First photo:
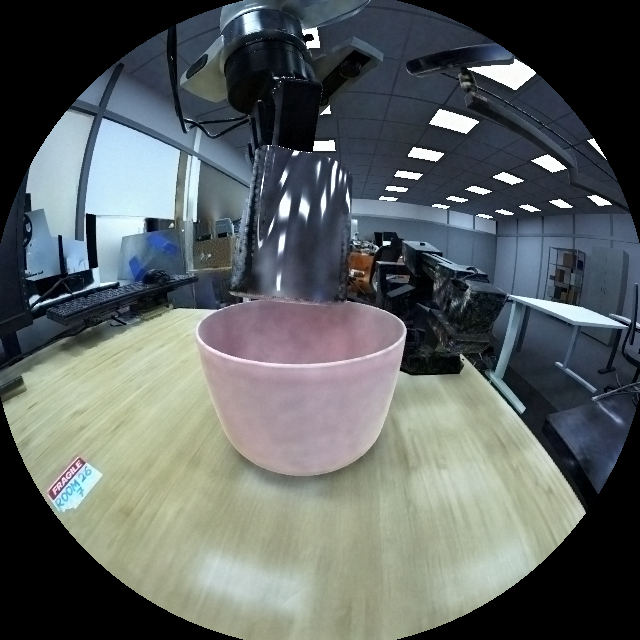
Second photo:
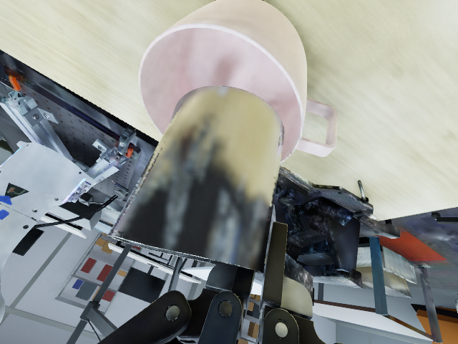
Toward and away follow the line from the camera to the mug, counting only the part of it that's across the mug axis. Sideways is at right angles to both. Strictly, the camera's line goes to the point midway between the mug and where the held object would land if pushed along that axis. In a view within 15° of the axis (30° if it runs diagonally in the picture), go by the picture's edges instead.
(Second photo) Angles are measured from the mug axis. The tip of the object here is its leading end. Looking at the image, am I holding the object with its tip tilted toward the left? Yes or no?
Yes

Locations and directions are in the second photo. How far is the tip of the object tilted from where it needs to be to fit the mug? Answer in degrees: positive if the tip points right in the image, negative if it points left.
-9°

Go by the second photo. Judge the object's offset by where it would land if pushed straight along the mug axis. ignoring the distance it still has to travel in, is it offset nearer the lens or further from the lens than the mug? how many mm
nearer the lens, 9.4 mm

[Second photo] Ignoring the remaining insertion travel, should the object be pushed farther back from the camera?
Yes.

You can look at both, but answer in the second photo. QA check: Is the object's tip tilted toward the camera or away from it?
The tip is tilted 5° toward the camera.

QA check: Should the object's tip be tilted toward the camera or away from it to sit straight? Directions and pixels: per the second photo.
The tip should be tilted 5° away from the camera.

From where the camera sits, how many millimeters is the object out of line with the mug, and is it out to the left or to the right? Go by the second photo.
10.4 mm, to the right

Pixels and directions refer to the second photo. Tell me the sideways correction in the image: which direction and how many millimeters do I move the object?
Left, 10.4 mm
